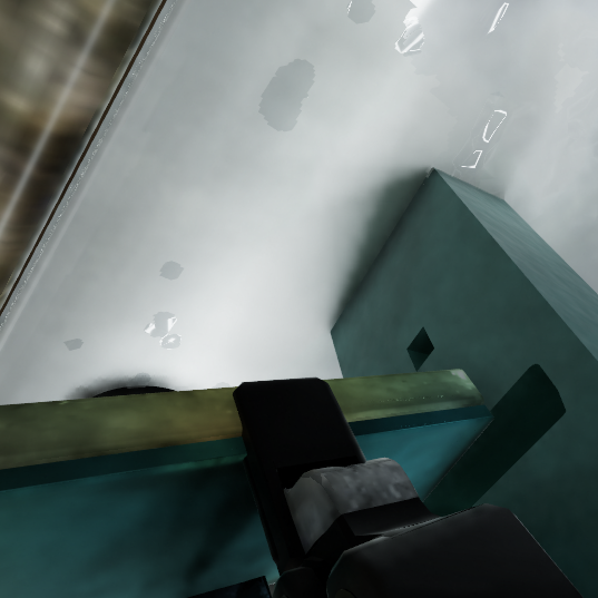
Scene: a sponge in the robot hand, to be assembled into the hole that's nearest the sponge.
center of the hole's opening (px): (474, 464)
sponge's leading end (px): (420, 466)
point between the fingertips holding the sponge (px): (232, 457)
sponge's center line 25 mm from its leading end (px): (354, 480)
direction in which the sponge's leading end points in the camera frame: [0.84, 0.03, 0.54]
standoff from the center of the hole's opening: 16.3 mm
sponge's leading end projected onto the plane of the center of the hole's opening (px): (460, 472)

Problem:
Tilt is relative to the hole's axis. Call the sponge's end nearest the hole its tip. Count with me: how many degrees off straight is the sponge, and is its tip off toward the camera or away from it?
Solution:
3.2 degrees, away from the camera.

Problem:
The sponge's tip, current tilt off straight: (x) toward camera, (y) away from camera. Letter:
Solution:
y

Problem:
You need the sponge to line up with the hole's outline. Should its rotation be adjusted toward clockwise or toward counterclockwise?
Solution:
It should be adjusted toward counterclockwise.

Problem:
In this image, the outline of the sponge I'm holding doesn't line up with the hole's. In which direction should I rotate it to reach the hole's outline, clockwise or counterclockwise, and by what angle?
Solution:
Counterclockwise, 2.1°.

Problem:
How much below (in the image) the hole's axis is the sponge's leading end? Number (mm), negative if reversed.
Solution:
+3.0

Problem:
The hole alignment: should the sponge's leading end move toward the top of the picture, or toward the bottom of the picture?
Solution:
up

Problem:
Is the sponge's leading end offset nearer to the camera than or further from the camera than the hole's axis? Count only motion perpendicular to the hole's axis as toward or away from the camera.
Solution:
further

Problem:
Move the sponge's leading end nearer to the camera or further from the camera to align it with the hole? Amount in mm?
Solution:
6.3 mm nearer

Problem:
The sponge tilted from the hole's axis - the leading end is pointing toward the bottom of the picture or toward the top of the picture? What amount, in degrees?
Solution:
14.6° up

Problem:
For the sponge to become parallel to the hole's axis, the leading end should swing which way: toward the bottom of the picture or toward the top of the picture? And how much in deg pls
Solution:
14.6° down
